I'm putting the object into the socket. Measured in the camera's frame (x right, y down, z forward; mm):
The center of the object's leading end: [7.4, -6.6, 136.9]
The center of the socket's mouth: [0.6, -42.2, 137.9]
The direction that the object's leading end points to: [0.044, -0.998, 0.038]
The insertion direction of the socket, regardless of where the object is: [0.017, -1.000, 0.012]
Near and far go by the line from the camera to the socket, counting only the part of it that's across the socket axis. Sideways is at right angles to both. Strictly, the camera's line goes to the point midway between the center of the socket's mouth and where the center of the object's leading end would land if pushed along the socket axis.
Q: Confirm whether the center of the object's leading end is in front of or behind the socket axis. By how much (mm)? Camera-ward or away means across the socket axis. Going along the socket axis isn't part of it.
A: 0.4 mm in front
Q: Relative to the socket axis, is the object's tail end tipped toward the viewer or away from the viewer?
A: Toward
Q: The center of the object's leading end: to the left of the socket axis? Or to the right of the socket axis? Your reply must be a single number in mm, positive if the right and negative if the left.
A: 7.3
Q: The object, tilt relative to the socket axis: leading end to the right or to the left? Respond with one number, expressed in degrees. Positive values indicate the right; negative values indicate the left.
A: 2
